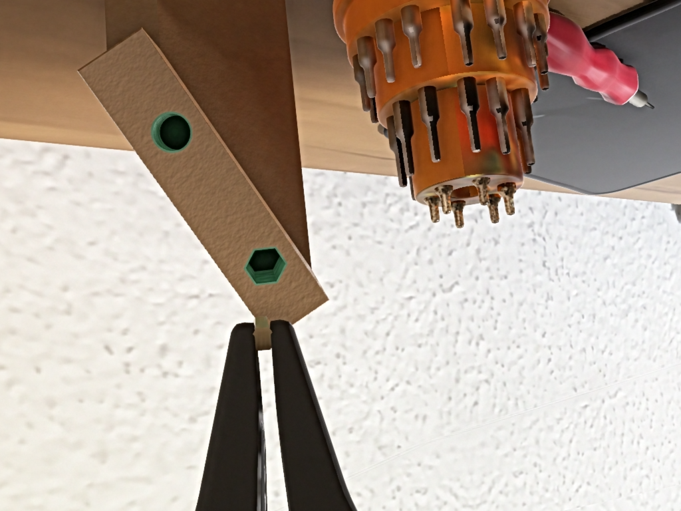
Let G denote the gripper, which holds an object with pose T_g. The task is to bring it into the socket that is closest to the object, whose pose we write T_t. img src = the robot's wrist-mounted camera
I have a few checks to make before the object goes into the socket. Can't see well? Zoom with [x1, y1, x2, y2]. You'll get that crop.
[140, 190, 350, 400]
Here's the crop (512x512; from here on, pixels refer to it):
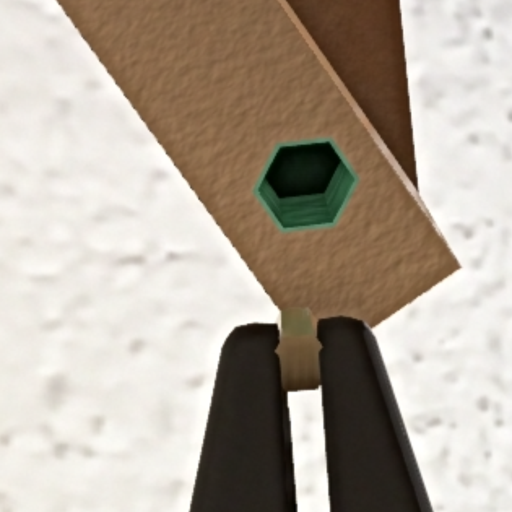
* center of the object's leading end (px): [294, 316]
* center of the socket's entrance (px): [306, 185]
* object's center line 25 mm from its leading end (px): [299, 357]
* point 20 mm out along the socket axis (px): [317, 231]
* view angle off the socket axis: 10 degrees
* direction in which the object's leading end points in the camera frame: [-0.12, -0.02, 0.99]
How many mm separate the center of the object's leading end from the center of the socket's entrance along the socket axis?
Hard to tell when looking along the axis: roughly 0 to 15 mm. A side view would help.
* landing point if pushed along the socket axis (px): [291, 296]
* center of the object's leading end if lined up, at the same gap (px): [309, 200]
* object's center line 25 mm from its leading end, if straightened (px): [307, 406]
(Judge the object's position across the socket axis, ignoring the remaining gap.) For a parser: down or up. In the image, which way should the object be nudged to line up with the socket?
up
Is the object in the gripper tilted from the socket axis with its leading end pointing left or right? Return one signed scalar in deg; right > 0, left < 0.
1
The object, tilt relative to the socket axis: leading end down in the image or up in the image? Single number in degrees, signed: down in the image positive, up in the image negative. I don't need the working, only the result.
7
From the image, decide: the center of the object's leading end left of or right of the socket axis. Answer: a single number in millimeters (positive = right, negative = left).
-1
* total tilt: 8 degrees
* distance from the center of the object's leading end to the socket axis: 9 mm
